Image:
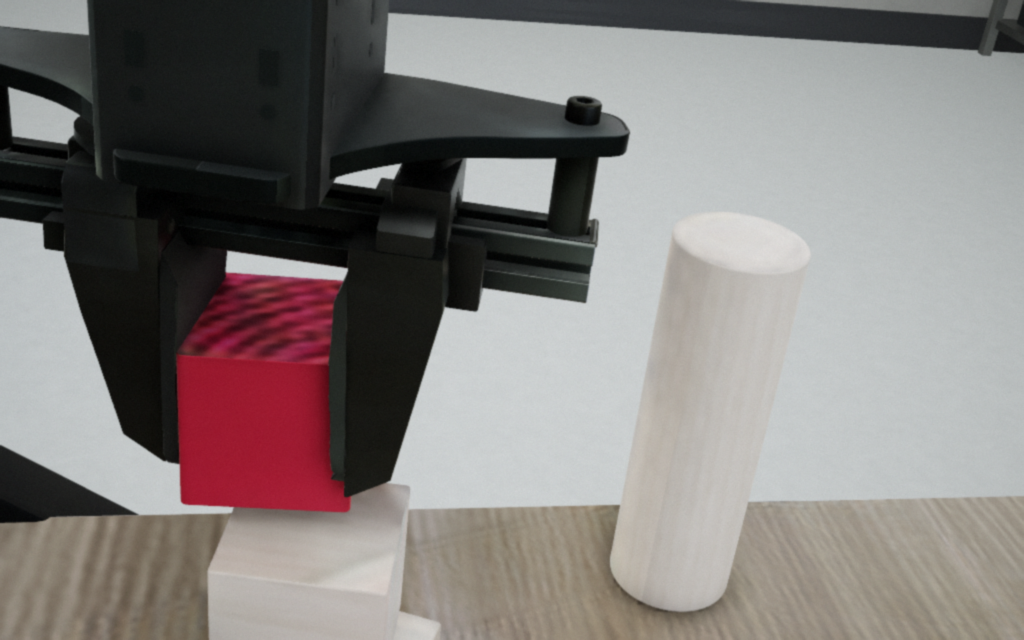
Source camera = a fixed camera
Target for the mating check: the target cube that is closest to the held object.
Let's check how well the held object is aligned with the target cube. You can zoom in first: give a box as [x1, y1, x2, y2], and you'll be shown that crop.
[0, 110, 530, 640]
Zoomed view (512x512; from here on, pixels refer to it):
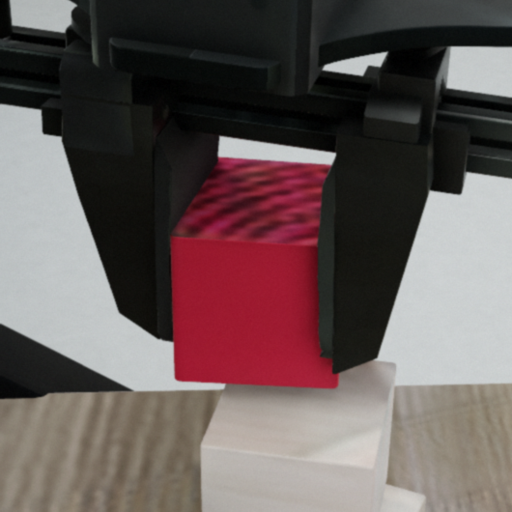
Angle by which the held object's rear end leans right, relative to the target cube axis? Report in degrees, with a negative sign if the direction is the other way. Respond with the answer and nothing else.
0
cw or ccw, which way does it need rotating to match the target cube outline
cw
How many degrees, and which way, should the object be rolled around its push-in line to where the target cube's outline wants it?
7° clockwise.
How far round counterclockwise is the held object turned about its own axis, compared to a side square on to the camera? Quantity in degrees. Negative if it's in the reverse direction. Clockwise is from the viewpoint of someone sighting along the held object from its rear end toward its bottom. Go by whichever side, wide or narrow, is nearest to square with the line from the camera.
-6
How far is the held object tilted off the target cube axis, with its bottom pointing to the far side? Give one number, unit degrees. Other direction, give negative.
0
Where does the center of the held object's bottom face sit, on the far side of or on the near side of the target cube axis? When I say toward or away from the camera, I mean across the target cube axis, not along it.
far side
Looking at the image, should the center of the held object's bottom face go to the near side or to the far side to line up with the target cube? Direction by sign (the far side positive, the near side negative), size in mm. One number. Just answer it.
-12.7
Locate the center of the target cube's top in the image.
(304, 400)
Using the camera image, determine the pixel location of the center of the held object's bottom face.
(265, 336)
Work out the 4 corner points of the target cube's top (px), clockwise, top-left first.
(242, 341), (398, 360), (374, 466), (198, 444)
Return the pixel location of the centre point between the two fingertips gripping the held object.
(262, 314)
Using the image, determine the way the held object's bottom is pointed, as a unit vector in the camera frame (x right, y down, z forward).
[-0.11, 0.87, 0.49]
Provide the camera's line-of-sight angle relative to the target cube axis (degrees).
51
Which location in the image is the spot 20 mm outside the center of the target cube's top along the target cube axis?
(307, 308)
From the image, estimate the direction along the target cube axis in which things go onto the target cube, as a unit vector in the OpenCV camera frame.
[-0.11, 0.87, 0.49]
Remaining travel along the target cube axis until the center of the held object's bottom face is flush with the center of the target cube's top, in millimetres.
4.7 mm
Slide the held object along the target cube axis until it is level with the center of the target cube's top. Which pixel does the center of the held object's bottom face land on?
(265, 357)
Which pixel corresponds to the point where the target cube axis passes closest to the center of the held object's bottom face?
(304, 379)
